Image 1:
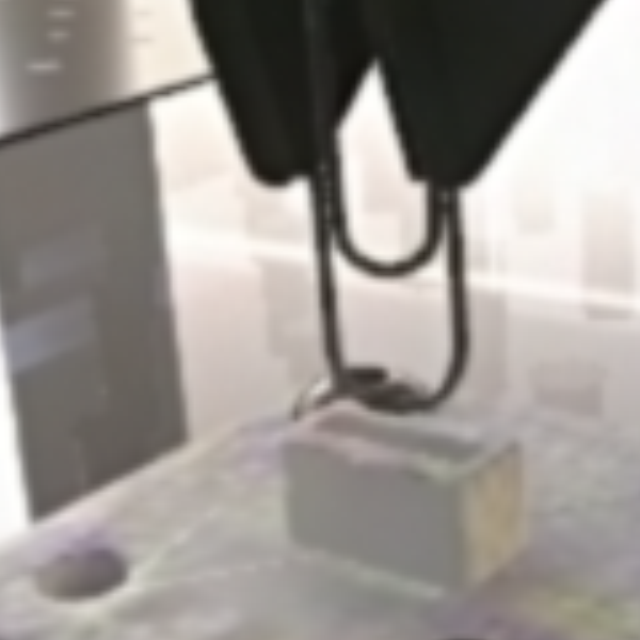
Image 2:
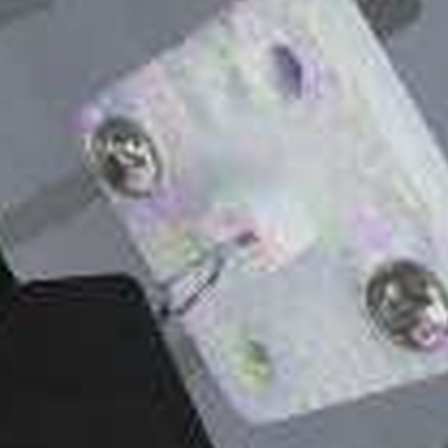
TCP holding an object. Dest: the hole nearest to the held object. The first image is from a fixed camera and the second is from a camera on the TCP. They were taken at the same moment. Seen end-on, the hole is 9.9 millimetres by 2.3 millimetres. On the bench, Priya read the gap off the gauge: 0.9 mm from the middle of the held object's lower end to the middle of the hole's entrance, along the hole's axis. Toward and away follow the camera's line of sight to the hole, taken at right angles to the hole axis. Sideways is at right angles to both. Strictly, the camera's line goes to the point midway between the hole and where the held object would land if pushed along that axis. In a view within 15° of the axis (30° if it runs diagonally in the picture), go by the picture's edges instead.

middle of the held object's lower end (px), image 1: [401, 416]
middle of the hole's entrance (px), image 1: [395, 436]
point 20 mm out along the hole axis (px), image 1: [369, 63]
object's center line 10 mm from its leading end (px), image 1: [387, 237]
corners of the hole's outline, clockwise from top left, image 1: [311, 426], [336, 412], [485, 447], [460, 463]
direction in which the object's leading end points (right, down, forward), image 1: [0.11, 0.93, 0.35]
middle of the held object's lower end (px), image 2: [223, 262]
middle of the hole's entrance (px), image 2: [225, 252]
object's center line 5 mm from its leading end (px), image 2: [190, 286]
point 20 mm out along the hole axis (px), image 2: [79, 355]
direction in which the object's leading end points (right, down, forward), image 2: [0.61, -0.37, 0.70]
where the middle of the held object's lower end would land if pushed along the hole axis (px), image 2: [229, 258]
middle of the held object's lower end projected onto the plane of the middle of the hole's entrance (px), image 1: [402, 431]
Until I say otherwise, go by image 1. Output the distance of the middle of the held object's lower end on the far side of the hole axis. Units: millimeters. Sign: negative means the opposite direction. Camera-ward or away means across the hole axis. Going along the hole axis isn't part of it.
0.6
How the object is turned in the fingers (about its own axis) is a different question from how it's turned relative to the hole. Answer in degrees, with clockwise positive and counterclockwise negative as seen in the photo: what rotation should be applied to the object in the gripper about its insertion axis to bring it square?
+16.5°
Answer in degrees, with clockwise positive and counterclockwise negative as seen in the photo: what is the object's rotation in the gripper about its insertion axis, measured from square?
-16.5°
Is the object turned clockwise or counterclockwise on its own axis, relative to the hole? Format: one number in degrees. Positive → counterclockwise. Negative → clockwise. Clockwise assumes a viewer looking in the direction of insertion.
30.5
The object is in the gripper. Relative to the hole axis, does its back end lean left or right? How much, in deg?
0.4 deg left
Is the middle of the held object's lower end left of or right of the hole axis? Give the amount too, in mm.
0.4 mm right
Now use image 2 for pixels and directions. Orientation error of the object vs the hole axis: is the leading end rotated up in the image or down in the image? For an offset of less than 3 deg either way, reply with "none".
none
